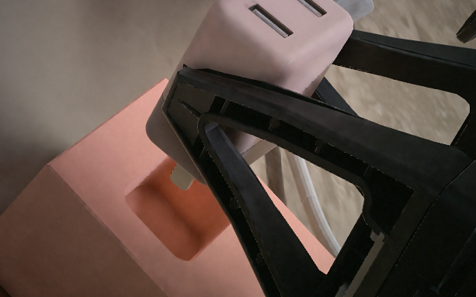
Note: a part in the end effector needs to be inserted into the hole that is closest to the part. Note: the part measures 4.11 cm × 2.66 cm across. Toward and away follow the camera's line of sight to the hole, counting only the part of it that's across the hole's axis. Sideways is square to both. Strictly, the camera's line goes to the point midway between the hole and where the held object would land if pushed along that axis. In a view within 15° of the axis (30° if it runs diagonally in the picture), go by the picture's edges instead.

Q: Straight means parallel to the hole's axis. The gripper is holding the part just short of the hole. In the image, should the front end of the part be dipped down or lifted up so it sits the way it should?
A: up
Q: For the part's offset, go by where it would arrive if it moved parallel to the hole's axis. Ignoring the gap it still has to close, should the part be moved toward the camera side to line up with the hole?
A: No
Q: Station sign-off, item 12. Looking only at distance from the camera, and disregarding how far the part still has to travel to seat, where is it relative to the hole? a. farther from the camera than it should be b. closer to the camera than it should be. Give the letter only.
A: b
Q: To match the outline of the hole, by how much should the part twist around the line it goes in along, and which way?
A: Anticlockwise, 4°.
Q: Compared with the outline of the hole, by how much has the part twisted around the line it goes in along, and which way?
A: Clockwise, 4°.
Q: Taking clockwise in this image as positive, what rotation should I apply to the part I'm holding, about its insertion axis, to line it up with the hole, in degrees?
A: -4°
